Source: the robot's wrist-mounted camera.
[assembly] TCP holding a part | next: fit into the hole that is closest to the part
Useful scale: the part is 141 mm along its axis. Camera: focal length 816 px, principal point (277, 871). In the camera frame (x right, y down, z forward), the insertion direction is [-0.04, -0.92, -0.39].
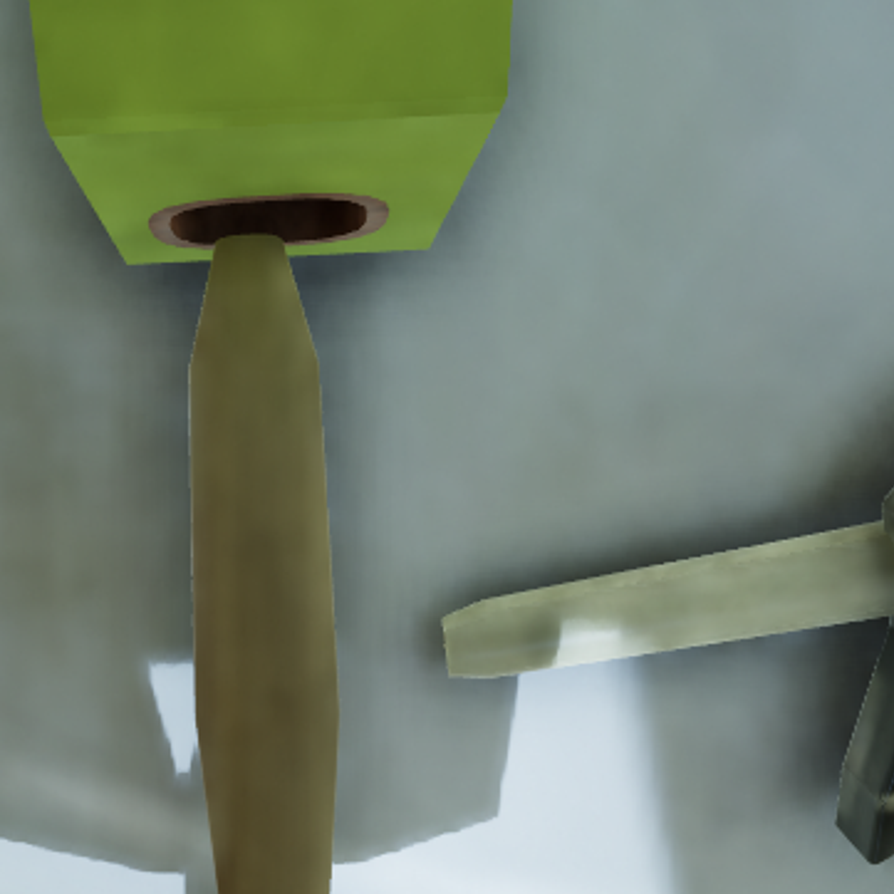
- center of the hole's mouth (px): (268, 223)
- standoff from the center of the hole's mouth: 2.0 mm
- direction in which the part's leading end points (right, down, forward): [-0.04, -0.95, -0.32]
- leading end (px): (249, 245)
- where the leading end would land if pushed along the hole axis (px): (247, 212)
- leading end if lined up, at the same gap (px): (269, 255)
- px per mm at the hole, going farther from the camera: 4.5
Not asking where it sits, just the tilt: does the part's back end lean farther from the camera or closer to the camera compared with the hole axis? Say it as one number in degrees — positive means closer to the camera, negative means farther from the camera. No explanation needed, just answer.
4
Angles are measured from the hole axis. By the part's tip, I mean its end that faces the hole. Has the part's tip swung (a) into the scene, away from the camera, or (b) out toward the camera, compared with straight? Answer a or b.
a
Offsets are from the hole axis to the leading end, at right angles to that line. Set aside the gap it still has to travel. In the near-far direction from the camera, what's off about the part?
It's too near the camera.
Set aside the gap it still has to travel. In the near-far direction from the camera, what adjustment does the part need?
Move it farther from the camera.
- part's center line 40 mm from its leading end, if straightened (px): (272, 772)
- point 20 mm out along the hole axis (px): (279, 513)
